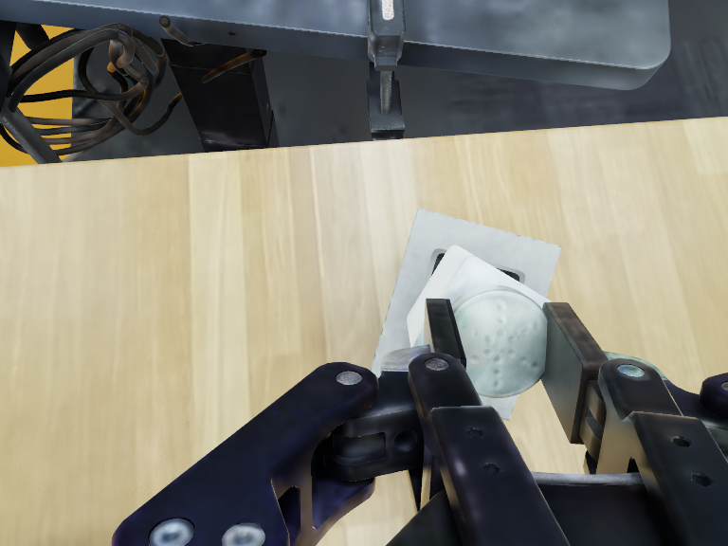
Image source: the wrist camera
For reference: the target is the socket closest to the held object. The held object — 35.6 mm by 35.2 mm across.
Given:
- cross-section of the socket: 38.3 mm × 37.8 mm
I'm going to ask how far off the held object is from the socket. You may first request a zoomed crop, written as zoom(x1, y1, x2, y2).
zoom(360, 180, 560, 380)
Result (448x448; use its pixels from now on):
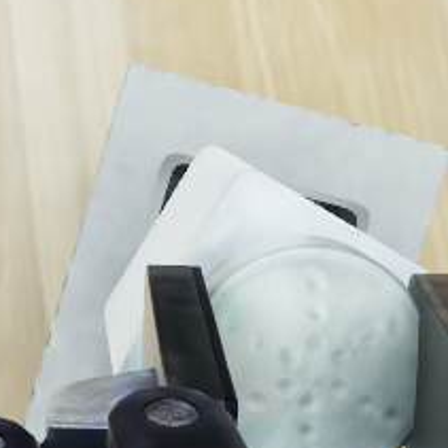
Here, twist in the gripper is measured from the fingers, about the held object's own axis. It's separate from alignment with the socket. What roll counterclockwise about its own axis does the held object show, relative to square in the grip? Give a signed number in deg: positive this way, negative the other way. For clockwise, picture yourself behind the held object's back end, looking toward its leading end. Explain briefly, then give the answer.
Across its leading end, its midline runs from [186, 366] to [295, 192]
Square in the fingers, that would run from [236, 380] to [244, 177]
So it's rolled about 29° clockwise
=> -29
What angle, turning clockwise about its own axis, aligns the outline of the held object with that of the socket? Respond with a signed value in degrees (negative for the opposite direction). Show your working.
Across its leading end, its midline runs from [186, 366] to [295, 192]
Matched to the socket, that would run from [210, 376] to [270, 181]
So it's rolled about 15° clockwise
=> -15
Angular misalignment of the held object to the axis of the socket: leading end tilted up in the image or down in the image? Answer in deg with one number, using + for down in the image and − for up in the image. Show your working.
Leading end at [240, 280]
50 mm back along its center line: [289, 342]
If it were straight, that would be at [235, 287]
The difference has a component of 54.9 px down in the image
At about 7.49 px/mm, that's 54.9 / 7.49 = 7.3 mm
Its back end leans asin(7.3 / 50) = 8° that way, so its leading end points up in the image
=> -8
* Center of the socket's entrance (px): [238, 279]
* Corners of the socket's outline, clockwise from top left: [165, 148], [374, 207], [313, 412], [106, 348]
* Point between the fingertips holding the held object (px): [298, 341]
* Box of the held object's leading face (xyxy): [97, 138, 384, 418]
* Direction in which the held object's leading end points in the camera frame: [0.04, -0.11, 0.99]
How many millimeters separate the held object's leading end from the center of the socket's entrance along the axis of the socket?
Unclear when looking along the axis: about 0 to 14 mm. A look from the side would settle it.
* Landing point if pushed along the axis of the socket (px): [241, 279]
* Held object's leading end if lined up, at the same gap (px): [237, 280]
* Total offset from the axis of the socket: 0.5 mm
